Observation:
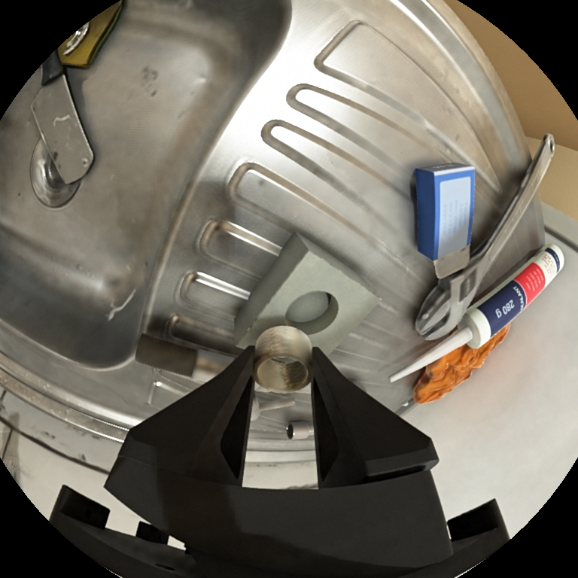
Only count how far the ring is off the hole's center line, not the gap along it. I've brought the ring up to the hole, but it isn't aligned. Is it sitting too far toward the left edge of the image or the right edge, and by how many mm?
The left edge, 21 mm

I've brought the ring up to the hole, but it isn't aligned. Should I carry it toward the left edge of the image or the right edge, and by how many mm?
The right edge, 21 mm

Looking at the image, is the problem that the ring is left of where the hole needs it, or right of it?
It's left of it.

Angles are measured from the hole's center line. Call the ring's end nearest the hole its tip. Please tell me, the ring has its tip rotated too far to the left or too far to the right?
Too far to the right.

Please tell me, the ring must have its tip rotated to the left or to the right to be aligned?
To the left.

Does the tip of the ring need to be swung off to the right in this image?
No.

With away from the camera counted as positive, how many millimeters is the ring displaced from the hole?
5 mm

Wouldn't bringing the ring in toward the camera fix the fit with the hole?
Yes

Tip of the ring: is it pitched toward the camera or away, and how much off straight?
Away, 9.1°
